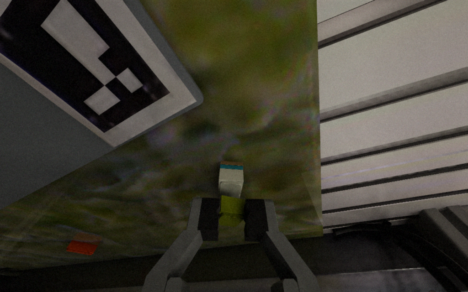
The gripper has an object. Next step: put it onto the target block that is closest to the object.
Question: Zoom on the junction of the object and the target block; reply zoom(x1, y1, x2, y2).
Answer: zoom(170, 160, 270, 260)
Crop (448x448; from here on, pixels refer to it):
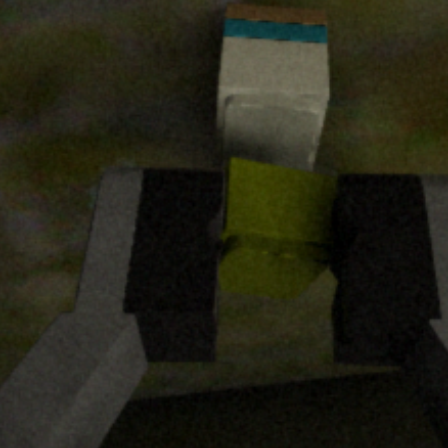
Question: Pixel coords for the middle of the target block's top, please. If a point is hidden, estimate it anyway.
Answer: (266, 150)
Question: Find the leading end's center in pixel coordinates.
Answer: (266, 192)
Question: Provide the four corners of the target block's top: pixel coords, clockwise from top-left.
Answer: (223, 103), (321, 110), (304, 190), (218, 185)
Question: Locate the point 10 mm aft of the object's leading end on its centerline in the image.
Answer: (264, 264)
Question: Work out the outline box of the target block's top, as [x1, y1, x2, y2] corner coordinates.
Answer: [218, 103, 321, 190]
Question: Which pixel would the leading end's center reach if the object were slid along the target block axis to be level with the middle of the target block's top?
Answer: (268, 149)
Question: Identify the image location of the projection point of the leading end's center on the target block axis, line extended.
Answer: (265, 193)
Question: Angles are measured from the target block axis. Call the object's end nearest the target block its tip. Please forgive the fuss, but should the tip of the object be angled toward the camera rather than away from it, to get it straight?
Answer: No
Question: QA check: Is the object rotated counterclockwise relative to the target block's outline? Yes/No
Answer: No
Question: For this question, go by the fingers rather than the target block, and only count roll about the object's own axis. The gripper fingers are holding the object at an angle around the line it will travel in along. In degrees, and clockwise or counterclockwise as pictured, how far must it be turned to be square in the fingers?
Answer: 17 degrees, counterclockwise
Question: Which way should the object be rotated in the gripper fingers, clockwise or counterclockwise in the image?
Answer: Counterclockwise
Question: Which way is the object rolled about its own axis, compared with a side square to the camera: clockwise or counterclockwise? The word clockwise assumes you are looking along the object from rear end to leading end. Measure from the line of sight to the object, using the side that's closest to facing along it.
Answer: Clockwise
